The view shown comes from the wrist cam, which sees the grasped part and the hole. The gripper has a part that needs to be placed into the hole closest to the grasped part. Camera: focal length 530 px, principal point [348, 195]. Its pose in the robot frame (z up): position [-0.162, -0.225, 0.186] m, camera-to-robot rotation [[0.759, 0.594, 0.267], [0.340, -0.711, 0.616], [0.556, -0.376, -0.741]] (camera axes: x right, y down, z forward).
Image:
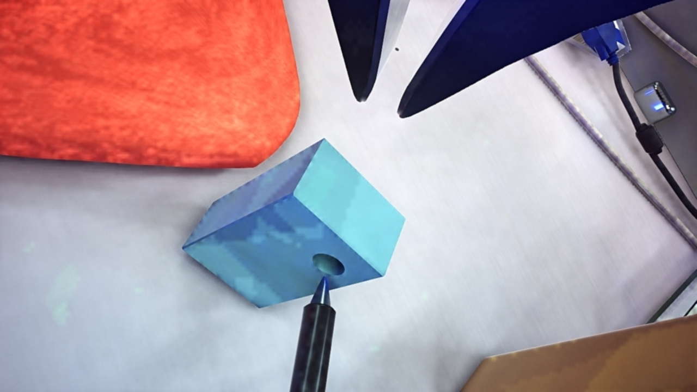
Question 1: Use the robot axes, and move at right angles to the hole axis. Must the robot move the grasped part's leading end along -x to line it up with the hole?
yes
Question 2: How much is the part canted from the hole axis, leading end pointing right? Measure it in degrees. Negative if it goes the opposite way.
-15
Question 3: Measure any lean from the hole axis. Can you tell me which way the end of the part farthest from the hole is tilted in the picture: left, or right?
Right
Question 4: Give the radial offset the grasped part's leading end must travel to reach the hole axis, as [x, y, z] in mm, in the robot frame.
[-2.2, 0.0, 4.1]
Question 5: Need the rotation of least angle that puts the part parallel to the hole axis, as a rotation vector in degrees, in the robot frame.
[-2, 0, -17]
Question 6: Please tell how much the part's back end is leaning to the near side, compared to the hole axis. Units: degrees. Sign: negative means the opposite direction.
-8
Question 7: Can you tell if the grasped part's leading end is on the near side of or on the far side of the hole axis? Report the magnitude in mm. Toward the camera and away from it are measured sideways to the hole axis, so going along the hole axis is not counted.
far side, 5 mm
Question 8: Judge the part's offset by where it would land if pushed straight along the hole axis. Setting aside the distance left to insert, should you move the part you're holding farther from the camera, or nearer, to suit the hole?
Nearer
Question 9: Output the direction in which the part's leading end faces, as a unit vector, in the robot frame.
[-0.29, 0.96, 0.03]
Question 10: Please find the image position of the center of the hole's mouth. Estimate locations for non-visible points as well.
[328, 264]
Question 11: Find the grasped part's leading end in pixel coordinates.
[324, 276]
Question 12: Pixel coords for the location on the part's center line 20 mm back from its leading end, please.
[314, 341]
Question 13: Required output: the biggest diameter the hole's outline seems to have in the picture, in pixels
35 px
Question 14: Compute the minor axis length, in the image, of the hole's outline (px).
18 px
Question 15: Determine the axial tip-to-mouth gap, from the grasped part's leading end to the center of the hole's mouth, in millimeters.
2 mm
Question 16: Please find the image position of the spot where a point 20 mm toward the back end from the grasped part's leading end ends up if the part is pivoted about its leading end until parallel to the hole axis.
[299, 332]
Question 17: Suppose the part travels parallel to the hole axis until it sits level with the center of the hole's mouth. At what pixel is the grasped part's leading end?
[326, 272]
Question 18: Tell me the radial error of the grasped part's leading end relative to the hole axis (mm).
5 mm
